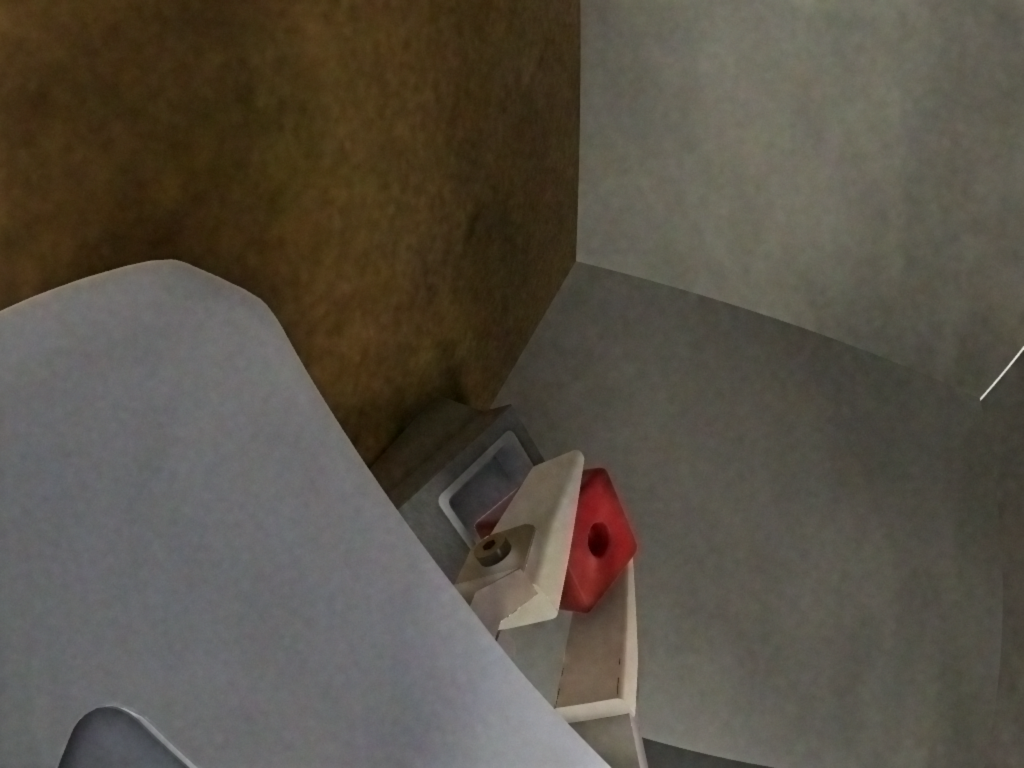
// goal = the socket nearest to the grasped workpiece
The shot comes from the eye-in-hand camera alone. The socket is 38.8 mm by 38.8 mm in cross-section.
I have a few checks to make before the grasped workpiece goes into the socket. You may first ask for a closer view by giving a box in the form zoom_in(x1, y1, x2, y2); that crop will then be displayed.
zoom_in(300, 380, 680, 760)
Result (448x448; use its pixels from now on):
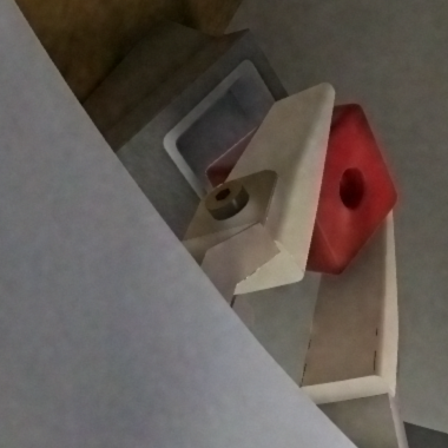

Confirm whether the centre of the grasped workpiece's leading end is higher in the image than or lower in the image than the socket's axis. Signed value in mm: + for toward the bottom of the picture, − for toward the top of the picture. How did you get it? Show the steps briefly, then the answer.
Leading end at (262, 186), socket at (243, 151)
Gap along the axis ≈ 12.5 mm
Pushed straight in, it lands at (236, 184)
Its miss has a component of 33.5 px toward the bottom of the picture
Scale that way ≈ 3.08 px/mm
Offset = 33.5 / 3.08 = 10.9 mm
Final answer: 10.9

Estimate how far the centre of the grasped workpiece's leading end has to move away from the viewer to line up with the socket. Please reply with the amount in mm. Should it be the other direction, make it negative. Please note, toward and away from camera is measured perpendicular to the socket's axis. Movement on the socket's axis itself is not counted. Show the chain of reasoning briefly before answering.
Leading end at (262, 186), socket at (243, 151)
Gap along the axis ≈ 12.5 mm
Pushed straight in, it lands at (236, 184)
Its miss has a component of 6.7 px toward the viewer
Scale that way ≈ 2.38 px/mm
Offset = 6.7 / 2.38 = 2.8 mm
Final answer: 2.8

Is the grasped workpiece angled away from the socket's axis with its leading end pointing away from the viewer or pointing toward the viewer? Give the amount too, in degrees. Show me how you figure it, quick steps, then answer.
Leading end at (262, 186)
30 mm back along its center line: (340, 187)
If it were straight, that would be at (339, 187)
The difference has a component of 0.5 px away from the viewer
At about 2.4 px/mm, that's 0.5 / 2.4 = 0.2 mm
Its rear end leans asin(0.2 / 30) = 0° that way
Final answer: 0°

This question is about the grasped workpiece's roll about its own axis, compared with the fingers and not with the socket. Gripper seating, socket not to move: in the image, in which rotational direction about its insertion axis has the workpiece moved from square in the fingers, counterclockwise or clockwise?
Clockwise

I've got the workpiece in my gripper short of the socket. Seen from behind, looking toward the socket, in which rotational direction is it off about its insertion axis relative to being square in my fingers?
Clockwise

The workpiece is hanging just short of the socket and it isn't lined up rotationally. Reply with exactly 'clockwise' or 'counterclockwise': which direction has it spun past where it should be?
clockwise

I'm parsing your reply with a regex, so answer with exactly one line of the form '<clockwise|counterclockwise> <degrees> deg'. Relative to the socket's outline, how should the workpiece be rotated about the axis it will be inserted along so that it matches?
counterclockwise 8 deg

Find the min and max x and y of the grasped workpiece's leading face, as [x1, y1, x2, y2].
[200, 110, 314, 263]

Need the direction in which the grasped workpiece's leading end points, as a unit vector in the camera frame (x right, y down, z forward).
[-0.67, 0.21, 0.71]

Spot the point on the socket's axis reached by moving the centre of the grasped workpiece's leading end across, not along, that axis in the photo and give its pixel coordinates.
(269, 150)
